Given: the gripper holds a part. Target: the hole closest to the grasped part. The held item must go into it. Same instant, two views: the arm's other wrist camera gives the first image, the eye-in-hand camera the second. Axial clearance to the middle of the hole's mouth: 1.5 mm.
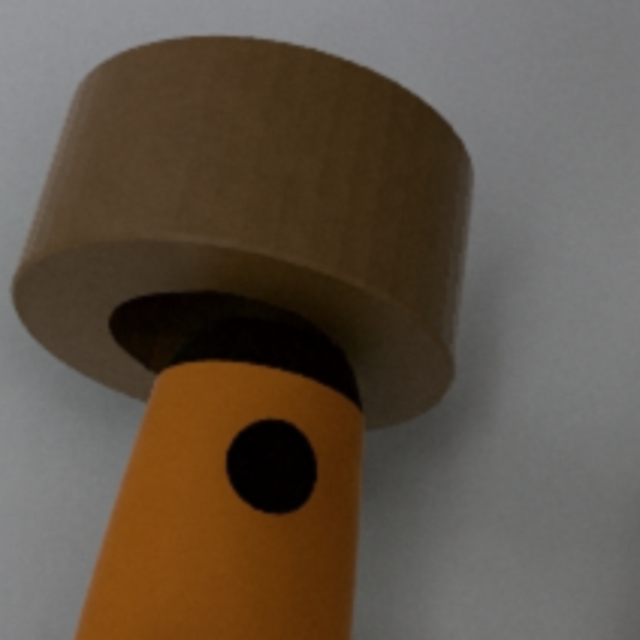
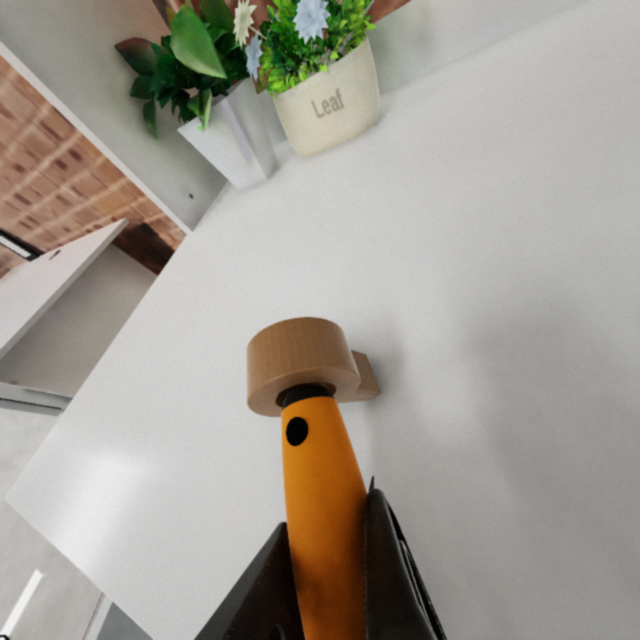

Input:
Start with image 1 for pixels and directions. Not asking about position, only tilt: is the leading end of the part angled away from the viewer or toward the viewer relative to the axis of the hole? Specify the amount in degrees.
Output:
0°

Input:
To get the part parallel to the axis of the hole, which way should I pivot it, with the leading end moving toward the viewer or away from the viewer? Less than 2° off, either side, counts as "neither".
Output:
neither

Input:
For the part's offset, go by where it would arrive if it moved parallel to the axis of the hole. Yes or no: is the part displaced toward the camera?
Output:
Yes

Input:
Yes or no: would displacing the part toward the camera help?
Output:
No
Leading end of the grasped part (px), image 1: (269, 349)
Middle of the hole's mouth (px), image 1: (227, 349)
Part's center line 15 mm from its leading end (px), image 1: (243, 487)
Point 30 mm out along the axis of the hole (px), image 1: (169, 628)
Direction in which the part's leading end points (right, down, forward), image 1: [0.19, -0.81, 0.55]
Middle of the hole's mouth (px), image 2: (306, 396)
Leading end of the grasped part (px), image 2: (306, 393)
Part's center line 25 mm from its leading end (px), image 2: (319, 461)
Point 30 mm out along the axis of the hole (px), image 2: (321, 476)
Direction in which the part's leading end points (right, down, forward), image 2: [-0.22, -0.76, 0.61]
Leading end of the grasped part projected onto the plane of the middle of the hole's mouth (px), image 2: (305, 389)
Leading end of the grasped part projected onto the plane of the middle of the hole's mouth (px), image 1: (272, 337)
